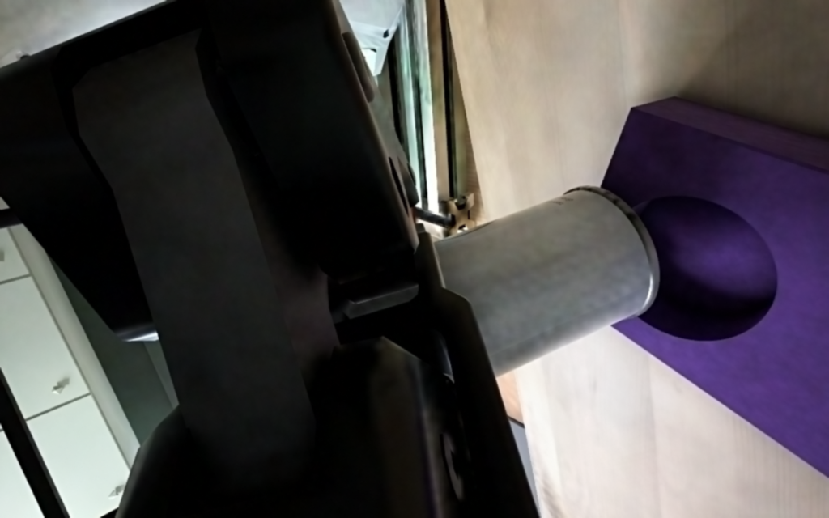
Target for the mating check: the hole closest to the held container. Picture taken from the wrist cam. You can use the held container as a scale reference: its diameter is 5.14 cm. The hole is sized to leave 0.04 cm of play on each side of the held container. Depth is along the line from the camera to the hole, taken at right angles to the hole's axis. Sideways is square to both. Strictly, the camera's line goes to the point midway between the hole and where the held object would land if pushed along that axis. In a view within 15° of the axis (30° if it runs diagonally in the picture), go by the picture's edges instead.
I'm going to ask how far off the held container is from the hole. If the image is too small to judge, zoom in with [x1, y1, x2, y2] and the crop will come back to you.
[359, 30, 829, 500]
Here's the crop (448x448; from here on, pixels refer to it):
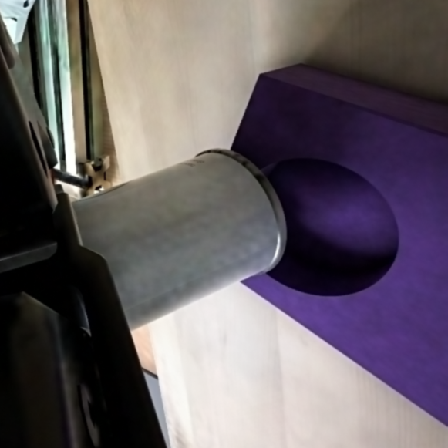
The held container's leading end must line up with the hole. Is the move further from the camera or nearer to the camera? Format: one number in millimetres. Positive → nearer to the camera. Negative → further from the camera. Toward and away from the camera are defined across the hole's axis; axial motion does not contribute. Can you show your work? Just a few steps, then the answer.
Leading end at [229, 211], hole at [304, 229]
Gap along the axis ≈ 9.4 mm
Pushed straight in, it lands at [242, 204]
Its miss has a component of 31.1 px further from the camera
Scale that way ≈ 2.41 px/mm
Offset = 31.1 / 2.41 = 12.9 mm
=> +12.9
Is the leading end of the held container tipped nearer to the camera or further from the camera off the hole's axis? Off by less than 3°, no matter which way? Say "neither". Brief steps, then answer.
Leading end at [229, 211]
50 mm back along its center line: [117, 258]
If it were straight, that would be at [142, 261]
The difference has a component of 24.1 px further from the camera
At about 1.81 px/mm, that's 24.1 / 1.81 = 13.3 mm
Its back end leans asin(13.3 / 50) = 15° that way, so its leading end points nearer to the camera
=> Nearer
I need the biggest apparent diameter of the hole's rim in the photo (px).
169
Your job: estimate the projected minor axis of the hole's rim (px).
132
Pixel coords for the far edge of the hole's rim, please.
[251, 258]
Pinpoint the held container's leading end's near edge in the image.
[267, 178]
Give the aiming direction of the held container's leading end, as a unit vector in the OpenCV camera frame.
[0.91, -0.34, 0.22]
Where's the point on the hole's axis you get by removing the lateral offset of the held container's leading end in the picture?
[291, 238]
